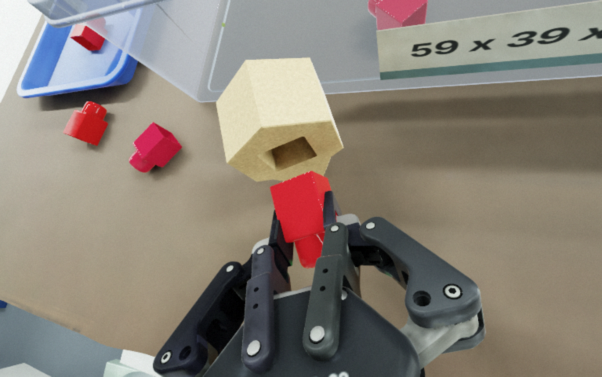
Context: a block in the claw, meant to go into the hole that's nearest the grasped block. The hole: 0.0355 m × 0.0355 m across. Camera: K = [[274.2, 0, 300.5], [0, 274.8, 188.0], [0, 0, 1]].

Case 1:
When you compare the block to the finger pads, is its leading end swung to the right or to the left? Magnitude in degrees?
right, 1°
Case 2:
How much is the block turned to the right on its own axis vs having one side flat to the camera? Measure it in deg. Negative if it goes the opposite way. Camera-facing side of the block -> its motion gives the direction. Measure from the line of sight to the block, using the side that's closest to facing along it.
-21
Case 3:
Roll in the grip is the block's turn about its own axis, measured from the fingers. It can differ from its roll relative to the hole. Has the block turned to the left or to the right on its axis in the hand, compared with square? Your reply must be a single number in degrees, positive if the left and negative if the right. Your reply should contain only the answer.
7
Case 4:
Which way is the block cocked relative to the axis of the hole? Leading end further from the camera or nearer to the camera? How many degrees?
nearer, 7°
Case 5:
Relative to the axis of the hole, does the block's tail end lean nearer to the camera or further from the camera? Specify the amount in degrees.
further, 7°
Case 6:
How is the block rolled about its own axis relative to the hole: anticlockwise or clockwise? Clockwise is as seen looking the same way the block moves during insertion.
anticlockwise
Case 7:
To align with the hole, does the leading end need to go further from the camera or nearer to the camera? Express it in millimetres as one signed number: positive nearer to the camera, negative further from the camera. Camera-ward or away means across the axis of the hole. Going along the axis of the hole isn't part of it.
-2.5
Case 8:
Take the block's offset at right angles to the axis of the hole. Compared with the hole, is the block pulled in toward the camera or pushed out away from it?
Pulled in
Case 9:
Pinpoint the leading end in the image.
(299, 182)
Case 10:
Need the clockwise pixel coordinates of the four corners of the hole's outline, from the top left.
(256, 155), (303, 135), (317, 155), (276, 171)
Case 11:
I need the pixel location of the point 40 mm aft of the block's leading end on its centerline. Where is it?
(315, 239)
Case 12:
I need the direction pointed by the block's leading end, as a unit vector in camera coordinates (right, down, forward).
[-0.25, -0.94, 0.24]
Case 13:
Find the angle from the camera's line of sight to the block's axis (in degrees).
75°
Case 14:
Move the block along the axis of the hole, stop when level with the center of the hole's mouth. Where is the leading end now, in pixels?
(291, 153)
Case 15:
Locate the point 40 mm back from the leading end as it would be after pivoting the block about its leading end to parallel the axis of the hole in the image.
(315, 238)
